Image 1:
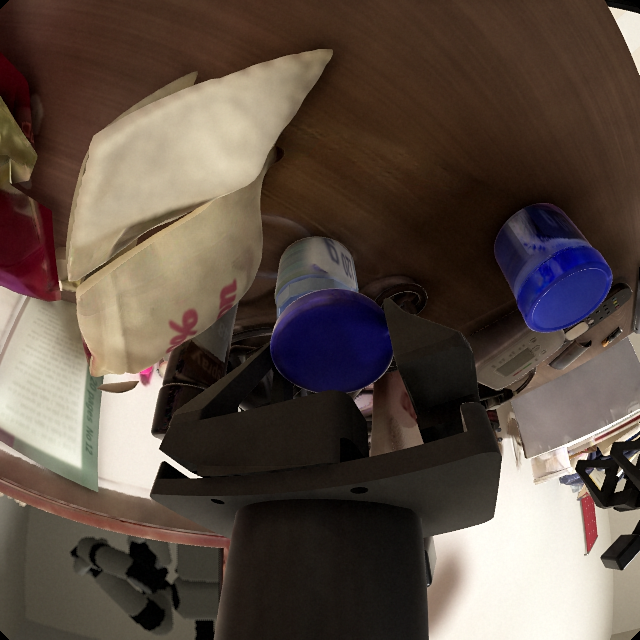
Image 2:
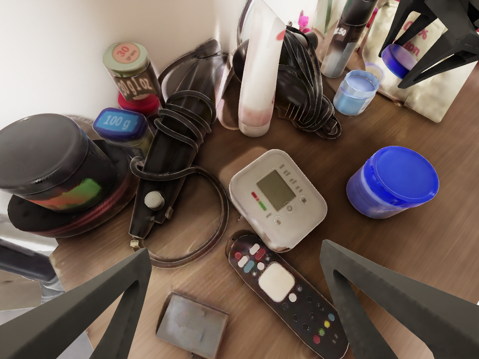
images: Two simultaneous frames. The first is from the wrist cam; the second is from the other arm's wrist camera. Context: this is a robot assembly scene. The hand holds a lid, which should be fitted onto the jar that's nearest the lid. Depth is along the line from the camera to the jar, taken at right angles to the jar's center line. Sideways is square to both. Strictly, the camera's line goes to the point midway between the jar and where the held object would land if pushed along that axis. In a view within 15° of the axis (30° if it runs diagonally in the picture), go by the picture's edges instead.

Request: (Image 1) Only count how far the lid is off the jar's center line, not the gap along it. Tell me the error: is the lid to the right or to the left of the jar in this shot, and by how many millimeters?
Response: To the right, 9.0 millimeters
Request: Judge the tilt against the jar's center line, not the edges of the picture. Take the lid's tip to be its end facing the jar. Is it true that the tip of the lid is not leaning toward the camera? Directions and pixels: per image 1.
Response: Yes
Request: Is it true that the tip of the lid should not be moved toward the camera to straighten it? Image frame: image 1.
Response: No
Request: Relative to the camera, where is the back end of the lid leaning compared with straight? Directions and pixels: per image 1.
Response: Toward the camera
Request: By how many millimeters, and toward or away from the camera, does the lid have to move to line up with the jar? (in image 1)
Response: 28.9 mm away from the camera.
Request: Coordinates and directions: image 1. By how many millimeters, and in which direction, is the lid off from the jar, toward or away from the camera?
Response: 28.9 mm toward the camera
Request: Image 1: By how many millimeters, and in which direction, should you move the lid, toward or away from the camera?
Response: 28.9 mm away from the camera
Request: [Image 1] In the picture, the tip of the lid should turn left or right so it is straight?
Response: left
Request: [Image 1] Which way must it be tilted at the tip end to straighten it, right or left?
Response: left
